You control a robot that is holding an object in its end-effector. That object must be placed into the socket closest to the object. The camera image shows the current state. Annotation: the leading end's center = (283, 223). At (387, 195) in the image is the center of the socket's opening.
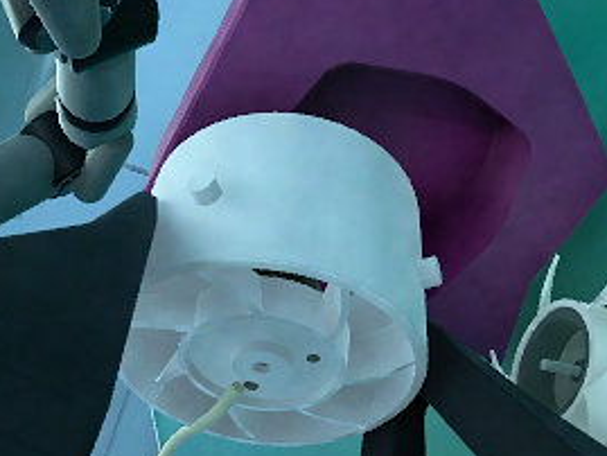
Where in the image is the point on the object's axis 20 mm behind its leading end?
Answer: (271, 304)
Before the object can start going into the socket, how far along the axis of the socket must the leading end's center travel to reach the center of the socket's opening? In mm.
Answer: 6.4 mm
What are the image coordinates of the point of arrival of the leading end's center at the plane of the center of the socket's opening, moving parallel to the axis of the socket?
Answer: (284, 204)
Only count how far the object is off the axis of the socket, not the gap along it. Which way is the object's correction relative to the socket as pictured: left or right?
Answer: Right
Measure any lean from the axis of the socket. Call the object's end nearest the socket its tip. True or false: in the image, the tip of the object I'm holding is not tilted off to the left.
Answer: True
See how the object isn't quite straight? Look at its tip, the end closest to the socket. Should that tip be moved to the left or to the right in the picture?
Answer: Left
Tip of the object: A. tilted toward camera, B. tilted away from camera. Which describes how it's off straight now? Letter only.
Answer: A
